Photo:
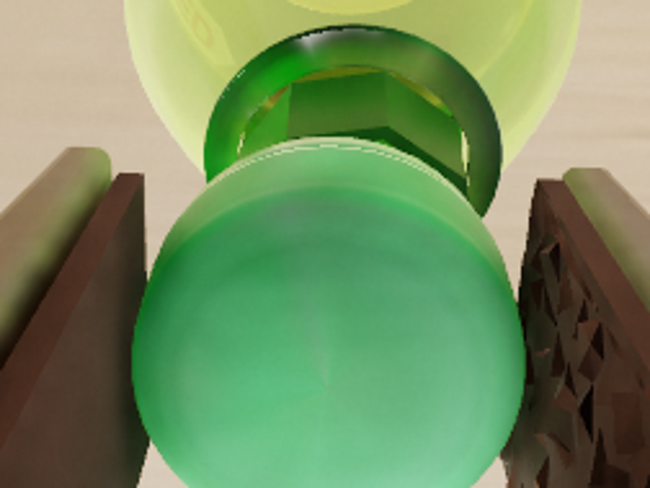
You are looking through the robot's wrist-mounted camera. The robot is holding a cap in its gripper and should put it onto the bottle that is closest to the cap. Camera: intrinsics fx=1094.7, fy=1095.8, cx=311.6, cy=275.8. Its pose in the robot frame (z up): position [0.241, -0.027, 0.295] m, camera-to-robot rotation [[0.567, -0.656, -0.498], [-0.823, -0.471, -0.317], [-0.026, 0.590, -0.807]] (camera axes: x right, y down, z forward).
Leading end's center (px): (329, 301)
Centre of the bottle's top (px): (353, 234)
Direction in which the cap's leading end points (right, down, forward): [0.03, -0.39, 0.92]
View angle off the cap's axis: 24°
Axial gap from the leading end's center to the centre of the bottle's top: 15.1 mm
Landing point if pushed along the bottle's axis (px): (331, 205)
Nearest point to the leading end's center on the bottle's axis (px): (354, 331)
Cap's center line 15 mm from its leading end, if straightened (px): (326, 423)
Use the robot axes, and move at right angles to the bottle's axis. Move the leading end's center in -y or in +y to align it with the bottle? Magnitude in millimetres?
-y, 3.7 mm
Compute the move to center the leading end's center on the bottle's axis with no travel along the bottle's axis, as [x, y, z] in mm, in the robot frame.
[-1.5, -3.7, 0.0]
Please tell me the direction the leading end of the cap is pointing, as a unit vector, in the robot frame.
[-0.19, -0.13, -0.97]
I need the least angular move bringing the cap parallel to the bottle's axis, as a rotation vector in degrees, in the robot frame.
[7, -11, 0]
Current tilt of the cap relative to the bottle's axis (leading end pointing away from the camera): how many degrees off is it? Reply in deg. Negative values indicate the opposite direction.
13
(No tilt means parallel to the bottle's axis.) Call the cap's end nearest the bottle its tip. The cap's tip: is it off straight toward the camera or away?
Away, by 13°.
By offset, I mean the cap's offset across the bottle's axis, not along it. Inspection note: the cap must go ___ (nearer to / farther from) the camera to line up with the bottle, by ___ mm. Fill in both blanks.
Farther from, 3.4 mm
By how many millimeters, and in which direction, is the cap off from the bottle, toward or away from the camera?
3.4 mm toward the camera
